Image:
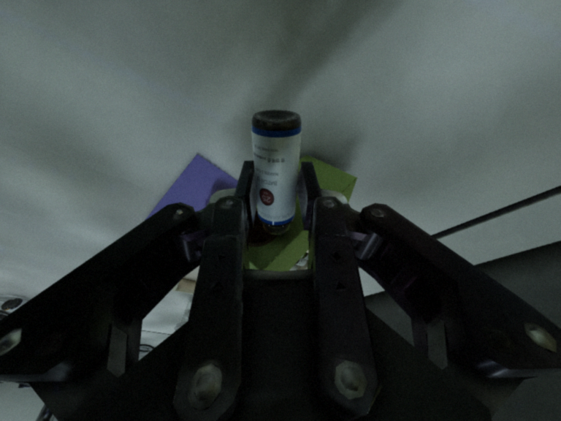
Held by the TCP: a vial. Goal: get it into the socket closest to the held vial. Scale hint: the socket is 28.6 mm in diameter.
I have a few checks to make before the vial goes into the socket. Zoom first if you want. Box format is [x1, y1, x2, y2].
[180, 80, 420, 320]
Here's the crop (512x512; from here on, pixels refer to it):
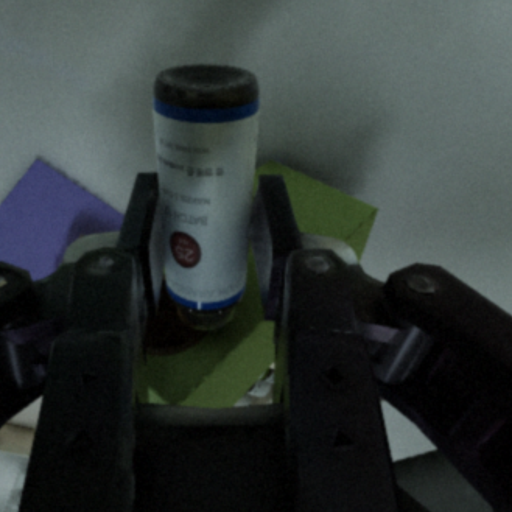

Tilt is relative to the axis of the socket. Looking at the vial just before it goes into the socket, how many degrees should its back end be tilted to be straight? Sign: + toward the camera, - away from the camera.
+9°

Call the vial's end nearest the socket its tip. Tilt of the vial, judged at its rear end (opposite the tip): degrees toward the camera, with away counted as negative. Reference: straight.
-9°

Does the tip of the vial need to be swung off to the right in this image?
Yes.

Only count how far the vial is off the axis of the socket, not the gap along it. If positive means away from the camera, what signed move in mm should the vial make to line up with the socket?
+4.5 mm

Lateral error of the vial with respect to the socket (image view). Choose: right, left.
Right

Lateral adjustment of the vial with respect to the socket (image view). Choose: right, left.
Left
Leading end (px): x=206, y=309
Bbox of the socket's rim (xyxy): [120, 280, 206, 348]
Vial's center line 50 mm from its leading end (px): x=206, y=162
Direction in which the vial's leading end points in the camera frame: [-0.01, 0.78, 0.63]
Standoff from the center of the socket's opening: 4.7 mm
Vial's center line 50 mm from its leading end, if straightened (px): x=202, y=178
